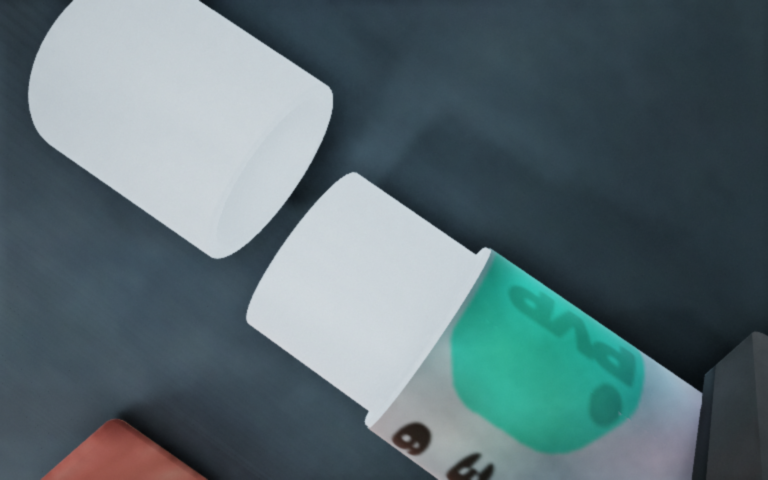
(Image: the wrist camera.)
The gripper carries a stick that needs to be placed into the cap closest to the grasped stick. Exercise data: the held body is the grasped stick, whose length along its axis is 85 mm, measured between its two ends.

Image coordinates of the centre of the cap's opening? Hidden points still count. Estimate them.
(275, 175)
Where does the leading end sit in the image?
(304, 247)
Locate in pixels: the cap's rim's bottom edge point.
(223, 248)
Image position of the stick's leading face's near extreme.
(285, 239)
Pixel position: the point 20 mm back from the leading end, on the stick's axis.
(453, 353)
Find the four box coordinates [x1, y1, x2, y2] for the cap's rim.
[217, 97, 326, 248]
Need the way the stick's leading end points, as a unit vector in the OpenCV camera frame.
[-0.82, -0.57, 0.08]
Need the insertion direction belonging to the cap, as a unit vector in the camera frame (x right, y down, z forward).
[-0.83, -0.56, 0.07]
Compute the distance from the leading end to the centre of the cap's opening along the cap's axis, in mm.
7.9
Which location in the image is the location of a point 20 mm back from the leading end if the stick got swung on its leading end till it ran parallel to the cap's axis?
(454, 351)
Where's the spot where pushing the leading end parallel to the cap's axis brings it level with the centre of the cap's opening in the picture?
(246, 208)
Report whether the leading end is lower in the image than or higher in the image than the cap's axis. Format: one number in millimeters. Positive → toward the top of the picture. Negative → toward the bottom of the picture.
-4.9
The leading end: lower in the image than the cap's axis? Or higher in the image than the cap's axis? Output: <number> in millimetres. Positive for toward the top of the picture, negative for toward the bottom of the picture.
-4.9
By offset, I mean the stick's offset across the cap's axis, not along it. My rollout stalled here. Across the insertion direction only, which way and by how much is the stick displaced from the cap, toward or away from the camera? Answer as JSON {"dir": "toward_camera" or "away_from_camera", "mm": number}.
{"dir": "toward_camera", "mm": 1.9}
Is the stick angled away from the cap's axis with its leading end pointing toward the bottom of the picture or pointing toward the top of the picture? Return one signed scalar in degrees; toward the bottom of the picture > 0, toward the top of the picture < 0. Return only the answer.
-0.7
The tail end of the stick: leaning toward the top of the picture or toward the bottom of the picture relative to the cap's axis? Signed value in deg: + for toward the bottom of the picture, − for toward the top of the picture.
+0.7
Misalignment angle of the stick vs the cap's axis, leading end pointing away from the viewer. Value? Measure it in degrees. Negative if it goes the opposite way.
+0.7
